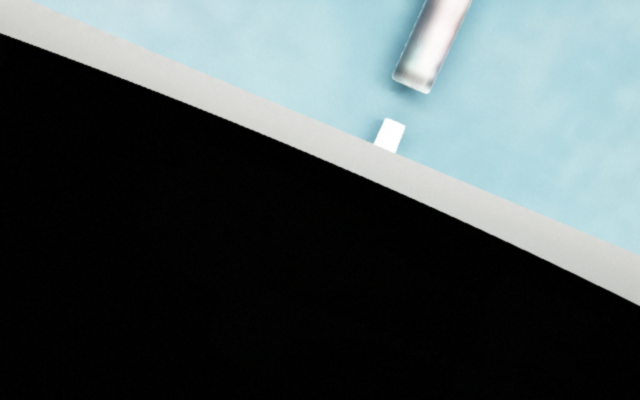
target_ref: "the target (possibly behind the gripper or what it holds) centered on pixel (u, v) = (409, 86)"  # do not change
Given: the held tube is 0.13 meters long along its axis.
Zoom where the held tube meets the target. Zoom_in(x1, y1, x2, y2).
zoom_in(360, 50, 460, 150)
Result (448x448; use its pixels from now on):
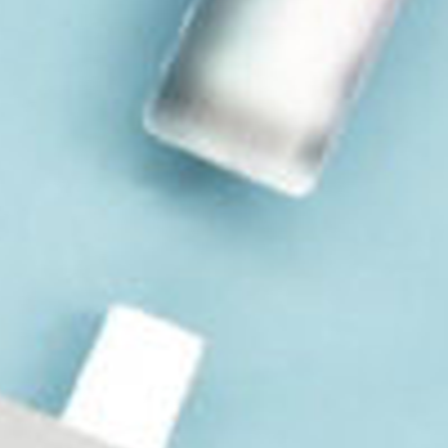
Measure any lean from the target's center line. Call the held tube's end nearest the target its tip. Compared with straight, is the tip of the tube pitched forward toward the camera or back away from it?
The tip is pitched back away from the camera.
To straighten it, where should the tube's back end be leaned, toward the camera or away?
It should be leaned away from the camera.
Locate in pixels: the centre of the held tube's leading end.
(158, 323)
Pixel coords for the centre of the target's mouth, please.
(221, 162)
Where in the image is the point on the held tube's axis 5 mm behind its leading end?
(127, 398)
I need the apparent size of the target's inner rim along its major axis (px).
154 px
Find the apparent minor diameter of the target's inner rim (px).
5 px
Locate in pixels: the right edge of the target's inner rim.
(293, 194)
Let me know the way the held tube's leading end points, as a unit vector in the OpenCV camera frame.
[0.38, -0.92, -0.09]
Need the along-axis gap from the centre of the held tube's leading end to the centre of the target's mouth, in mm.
10.5 mm
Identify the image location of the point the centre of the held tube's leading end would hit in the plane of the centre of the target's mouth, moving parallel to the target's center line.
(231, 165)
